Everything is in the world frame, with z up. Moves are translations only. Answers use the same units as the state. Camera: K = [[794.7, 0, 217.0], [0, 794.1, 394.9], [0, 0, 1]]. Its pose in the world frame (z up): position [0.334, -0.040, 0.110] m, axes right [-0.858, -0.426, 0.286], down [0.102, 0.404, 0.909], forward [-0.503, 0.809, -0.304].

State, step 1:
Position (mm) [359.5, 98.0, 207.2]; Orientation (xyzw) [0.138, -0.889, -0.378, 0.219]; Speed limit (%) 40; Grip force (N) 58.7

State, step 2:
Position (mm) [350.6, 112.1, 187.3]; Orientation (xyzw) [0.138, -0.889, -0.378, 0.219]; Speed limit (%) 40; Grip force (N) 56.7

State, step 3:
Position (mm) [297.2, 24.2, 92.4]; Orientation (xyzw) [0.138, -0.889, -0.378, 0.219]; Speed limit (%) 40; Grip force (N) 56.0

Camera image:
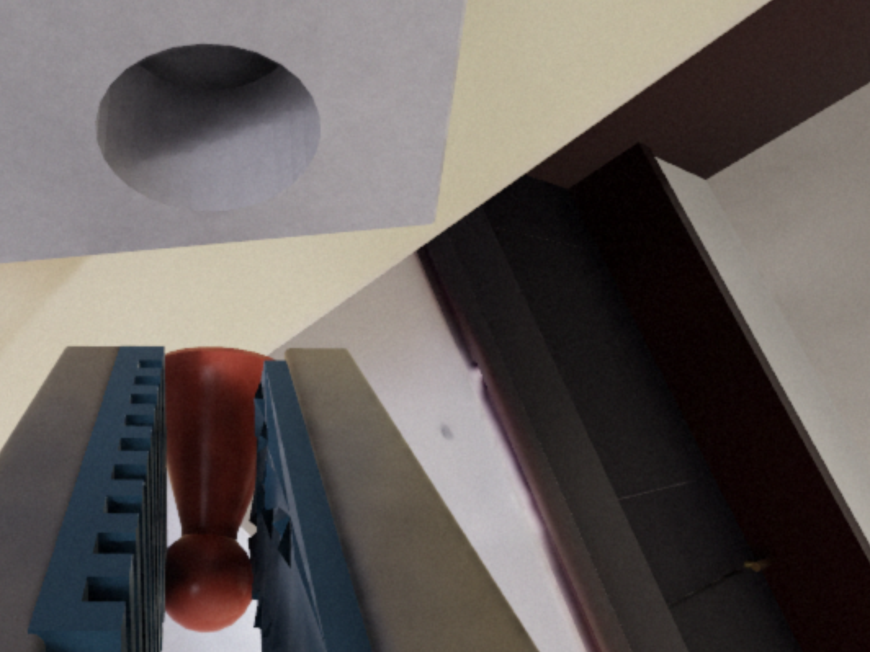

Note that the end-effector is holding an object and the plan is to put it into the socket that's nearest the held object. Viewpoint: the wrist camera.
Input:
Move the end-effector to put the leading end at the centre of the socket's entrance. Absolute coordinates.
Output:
[305.6, 1.7, 79.8]

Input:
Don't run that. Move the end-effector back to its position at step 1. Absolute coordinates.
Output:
[359.5, 98.0, 207.2]

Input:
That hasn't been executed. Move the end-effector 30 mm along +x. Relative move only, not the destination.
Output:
[30.0, 0.0, 0.0]
